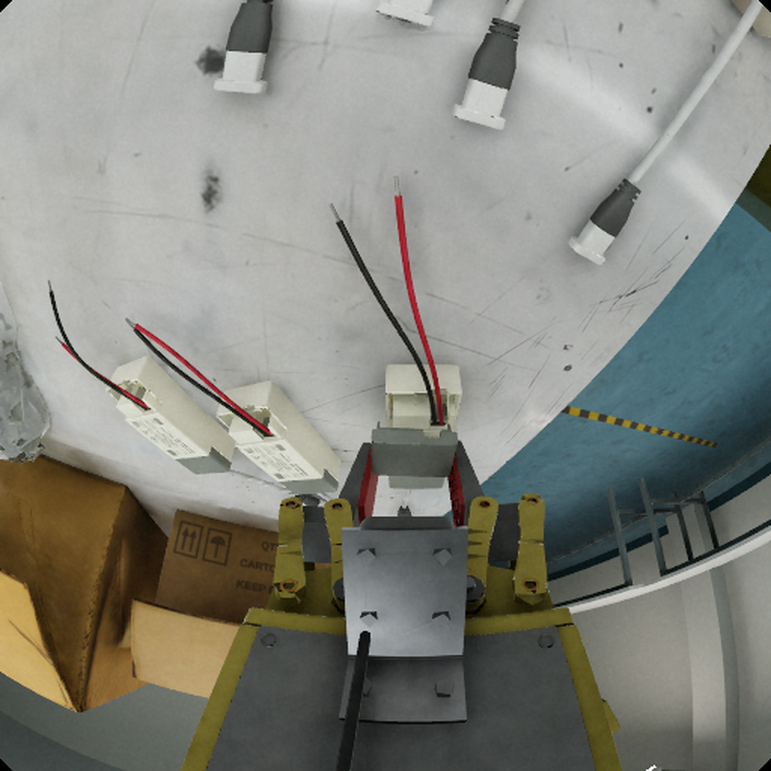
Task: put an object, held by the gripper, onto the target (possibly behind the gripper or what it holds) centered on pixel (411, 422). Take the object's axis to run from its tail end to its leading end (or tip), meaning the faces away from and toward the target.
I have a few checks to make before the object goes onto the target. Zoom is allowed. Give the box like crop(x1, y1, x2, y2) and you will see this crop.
crop(340, 360, 500, 520)
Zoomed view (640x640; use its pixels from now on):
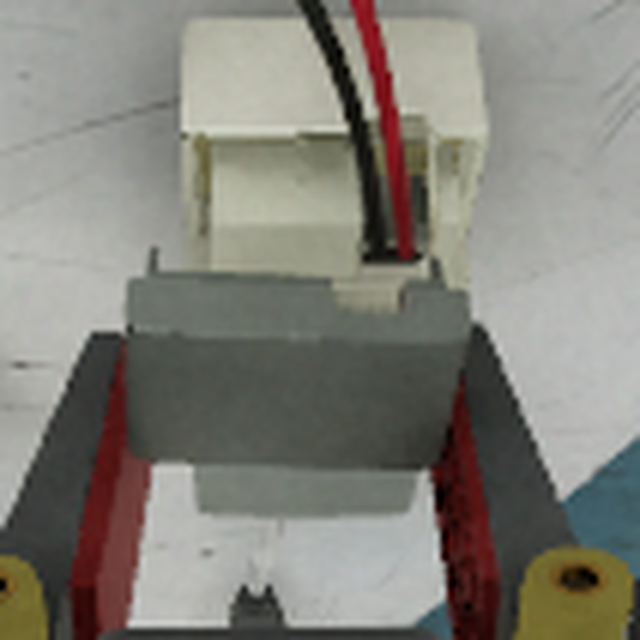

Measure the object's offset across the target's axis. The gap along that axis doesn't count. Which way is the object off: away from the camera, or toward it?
toward

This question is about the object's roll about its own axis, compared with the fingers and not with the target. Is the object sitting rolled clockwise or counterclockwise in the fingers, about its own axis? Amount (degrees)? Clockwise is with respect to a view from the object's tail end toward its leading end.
Clockwise, 5°

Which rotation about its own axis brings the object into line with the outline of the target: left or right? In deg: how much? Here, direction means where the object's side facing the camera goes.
Left, 3°

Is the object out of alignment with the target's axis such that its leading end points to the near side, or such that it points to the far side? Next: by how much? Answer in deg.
Far side, 11°

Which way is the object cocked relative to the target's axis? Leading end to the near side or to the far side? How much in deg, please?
Far side, 11°

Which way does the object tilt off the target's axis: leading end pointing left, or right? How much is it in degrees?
0°

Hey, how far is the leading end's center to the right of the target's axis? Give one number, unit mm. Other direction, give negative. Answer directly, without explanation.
0.6

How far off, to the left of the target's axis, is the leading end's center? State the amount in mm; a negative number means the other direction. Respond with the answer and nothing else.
-0.6

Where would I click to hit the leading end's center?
[289, 308]

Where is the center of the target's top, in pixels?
[283, 252]

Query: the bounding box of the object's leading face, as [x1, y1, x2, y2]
[148, 241, 440, 367]

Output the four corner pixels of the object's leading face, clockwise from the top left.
[149, 241], [440, 252], [417, 367], [148, 358]

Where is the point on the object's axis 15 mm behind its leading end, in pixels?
[290, 399]

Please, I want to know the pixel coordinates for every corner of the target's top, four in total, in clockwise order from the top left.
[208, 225], [360, 224], [355, 277], [210, 277]

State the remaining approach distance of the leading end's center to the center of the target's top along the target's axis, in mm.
12.4 mm

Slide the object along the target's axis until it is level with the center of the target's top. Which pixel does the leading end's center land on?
[288, 227]
